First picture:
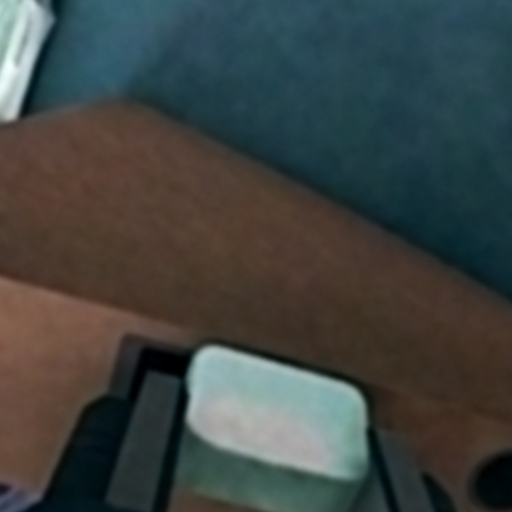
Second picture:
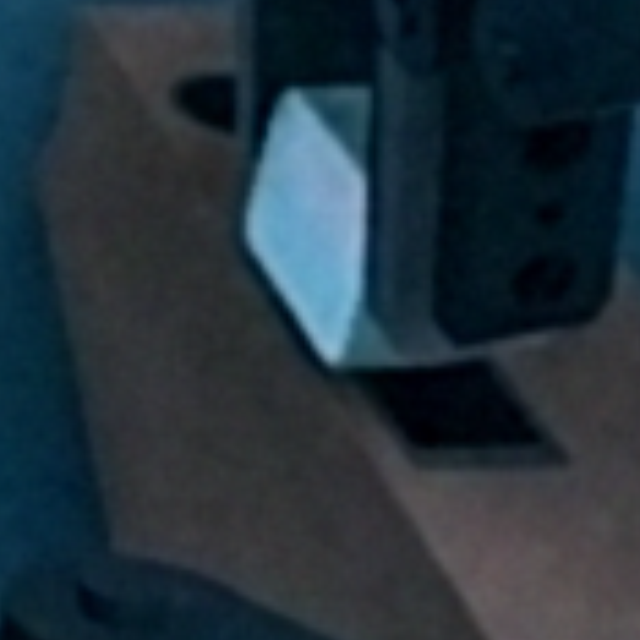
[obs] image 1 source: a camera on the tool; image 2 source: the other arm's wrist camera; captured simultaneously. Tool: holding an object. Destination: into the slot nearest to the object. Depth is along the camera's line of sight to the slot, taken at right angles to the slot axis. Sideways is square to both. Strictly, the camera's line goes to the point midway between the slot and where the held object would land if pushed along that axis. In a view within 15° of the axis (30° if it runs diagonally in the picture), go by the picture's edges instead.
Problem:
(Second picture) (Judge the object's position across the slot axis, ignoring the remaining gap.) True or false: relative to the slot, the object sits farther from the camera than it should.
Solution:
True
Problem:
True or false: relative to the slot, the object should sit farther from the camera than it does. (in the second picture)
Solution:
False
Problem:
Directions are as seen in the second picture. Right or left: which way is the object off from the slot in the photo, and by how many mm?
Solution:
Left, 10 mm
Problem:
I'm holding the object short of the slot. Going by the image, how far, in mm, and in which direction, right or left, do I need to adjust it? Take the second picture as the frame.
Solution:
10 mm, right
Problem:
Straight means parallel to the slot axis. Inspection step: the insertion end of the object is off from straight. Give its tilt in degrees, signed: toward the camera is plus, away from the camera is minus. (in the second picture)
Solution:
-2°
